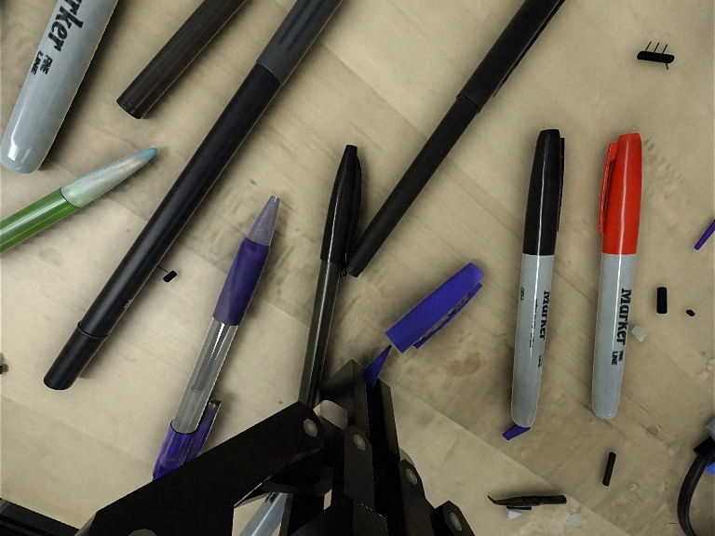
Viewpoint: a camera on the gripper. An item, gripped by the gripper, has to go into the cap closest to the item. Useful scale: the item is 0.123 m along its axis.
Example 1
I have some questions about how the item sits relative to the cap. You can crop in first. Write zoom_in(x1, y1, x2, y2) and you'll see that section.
zoom_in(320, 300, 420, 400)
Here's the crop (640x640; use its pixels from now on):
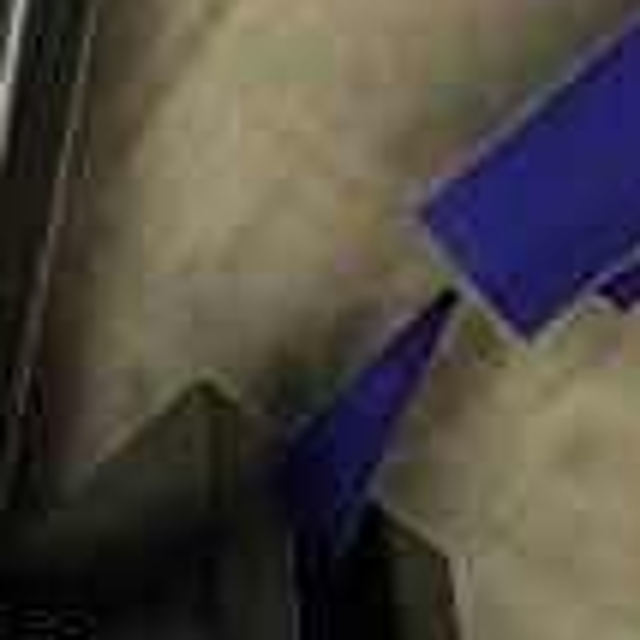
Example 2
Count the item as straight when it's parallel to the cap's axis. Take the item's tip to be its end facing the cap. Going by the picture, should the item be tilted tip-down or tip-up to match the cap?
tip-down
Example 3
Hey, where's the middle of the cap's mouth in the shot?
(468, 278)
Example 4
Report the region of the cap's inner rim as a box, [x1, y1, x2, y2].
[421, 224, 515, 333]
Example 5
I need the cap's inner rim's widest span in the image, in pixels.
144 px
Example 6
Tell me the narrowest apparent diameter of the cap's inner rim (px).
1 px
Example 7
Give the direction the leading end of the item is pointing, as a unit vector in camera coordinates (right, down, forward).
[0.60, -0.79, 0.13]
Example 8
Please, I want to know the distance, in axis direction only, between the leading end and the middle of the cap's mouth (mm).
1 mm
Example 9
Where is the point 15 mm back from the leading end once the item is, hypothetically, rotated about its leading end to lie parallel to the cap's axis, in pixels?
(287, 434)
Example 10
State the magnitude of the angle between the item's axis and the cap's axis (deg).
13 degrees
